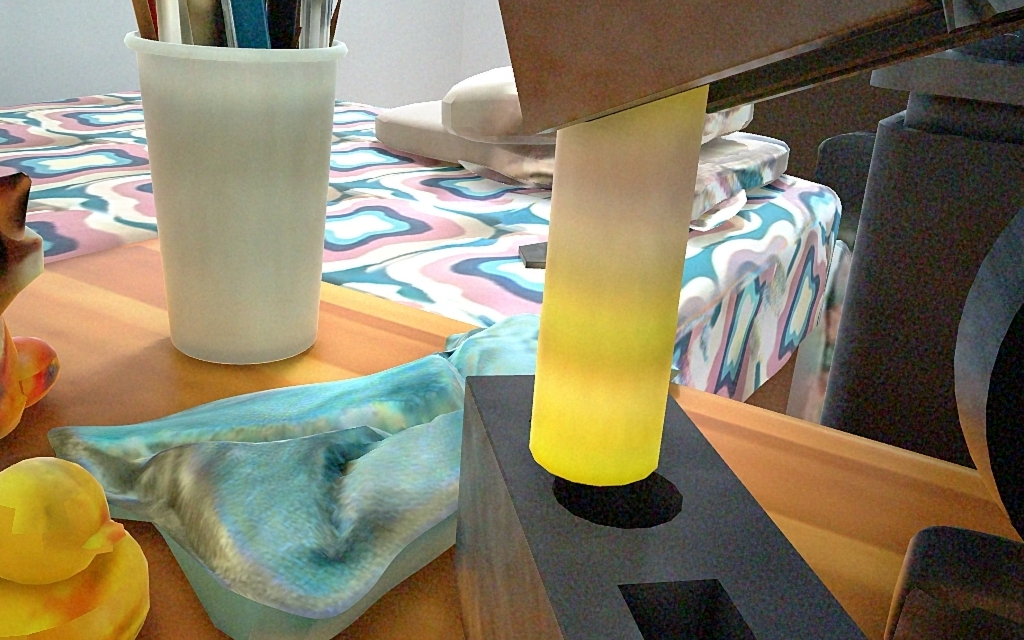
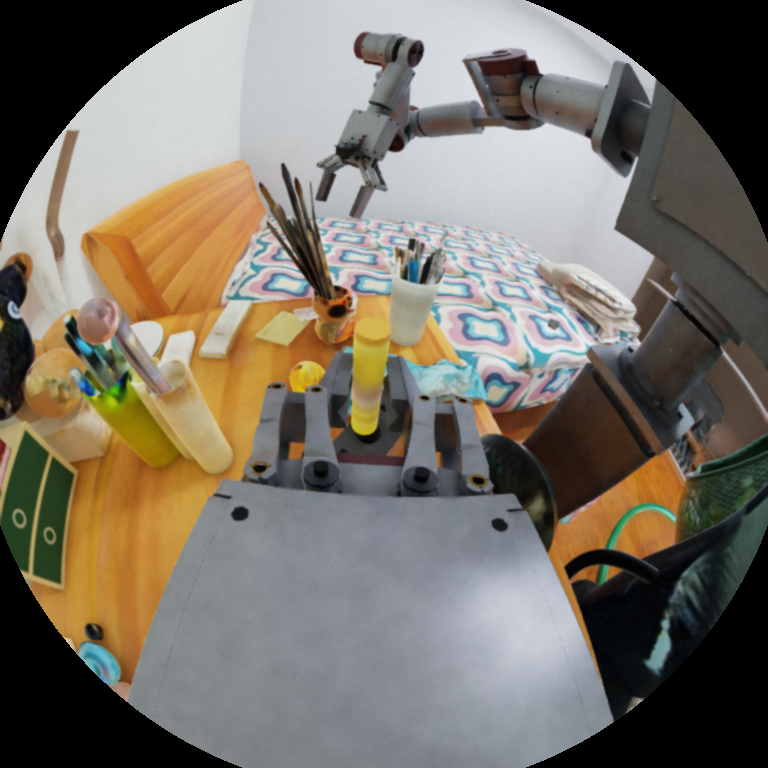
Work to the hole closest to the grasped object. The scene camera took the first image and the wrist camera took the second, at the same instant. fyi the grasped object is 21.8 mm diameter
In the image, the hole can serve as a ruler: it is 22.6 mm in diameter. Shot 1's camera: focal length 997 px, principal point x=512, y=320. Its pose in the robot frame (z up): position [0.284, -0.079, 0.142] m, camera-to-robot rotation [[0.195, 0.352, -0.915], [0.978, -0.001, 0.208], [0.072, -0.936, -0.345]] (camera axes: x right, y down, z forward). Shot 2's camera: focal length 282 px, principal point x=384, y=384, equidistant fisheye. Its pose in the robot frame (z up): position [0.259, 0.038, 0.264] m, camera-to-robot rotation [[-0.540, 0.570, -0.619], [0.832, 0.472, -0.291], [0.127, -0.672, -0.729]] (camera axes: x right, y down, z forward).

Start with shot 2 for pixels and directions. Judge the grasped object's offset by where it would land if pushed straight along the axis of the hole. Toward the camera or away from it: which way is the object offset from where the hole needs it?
Away
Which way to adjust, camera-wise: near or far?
Near.
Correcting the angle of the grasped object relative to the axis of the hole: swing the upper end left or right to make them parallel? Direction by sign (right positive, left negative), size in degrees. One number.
1.4
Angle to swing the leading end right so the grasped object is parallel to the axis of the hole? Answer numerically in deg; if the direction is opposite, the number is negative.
-1.4
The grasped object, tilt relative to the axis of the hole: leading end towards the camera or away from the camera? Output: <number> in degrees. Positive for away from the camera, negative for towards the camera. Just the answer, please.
1.2
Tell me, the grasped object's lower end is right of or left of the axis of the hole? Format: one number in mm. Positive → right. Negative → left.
-4.3
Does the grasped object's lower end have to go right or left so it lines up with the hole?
Right
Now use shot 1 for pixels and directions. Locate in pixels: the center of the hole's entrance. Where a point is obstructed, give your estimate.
x=617, y=493
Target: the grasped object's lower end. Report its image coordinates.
x=593, y=453
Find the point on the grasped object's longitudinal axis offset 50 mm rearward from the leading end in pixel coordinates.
x=626, y=165
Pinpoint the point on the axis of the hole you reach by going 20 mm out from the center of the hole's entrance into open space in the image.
x=630, y=388
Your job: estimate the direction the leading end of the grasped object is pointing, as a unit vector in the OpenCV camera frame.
[-0.07, 0.93, 0.37]
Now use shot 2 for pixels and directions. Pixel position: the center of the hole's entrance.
x=368, y=432
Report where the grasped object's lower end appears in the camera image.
x=364, y=424
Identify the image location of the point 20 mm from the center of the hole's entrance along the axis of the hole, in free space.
x=370, y=419
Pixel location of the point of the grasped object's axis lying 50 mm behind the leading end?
x=367, y=386
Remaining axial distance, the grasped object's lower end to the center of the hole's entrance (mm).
7.9 mm
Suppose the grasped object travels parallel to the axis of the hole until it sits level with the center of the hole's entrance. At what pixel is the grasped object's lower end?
x=363, y=429
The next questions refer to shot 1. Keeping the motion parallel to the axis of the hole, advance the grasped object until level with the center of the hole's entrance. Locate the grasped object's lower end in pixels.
x=589, y=493
